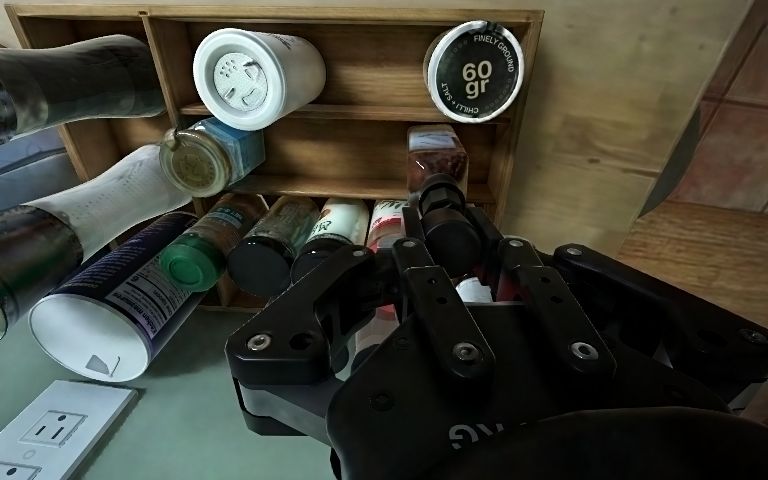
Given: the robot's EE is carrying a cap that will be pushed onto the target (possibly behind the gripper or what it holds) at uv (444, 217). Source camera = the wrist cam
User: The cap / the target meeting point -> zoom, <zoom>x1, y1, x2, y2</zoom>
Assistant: <zoom>400, 170, 500, 270</zoom>
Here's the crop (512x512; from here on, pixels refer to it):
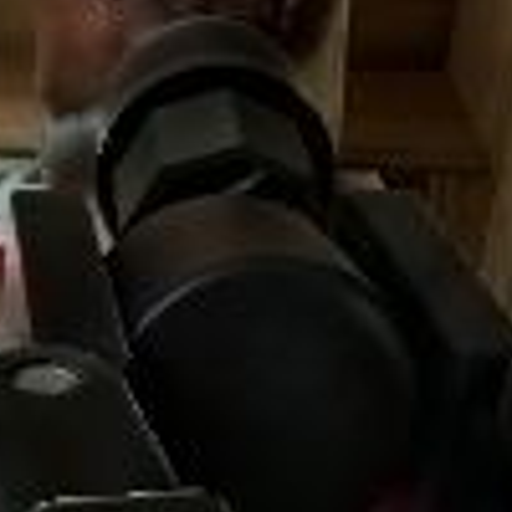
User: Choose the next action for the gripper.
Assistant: Swing the cap's back end 7° to the left and 6° further from the camera, pivoting on its leading end. Move the cap 2.4 mm to the right. Then slide it straight on.
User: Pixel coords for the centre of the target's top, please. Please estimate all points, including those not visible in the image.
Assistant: [225, 244]
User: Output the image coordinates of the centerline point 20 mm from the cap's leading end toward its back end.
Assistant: [263, 415]
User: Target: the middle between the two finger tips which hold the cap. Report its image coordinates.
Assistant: [199, 285]
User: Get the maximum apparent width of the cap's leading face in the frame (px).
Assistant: 285 px
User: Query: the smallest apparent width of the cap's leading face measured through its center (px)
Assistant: 259 px
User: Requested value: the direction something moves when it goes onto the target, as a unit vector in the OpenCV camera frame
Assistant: [0.06, -0.49, 0.87]
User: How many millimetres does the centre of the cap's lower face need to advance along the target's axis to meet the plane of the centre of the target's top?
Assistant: 17.4 mm
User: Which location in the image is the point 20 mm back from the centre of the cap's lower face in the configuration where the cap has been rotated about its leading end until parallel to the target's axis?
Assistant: [237, 444]
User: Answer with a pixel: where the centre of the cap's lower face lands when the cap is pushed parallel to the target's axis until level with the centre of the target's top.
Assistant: [201, 248]
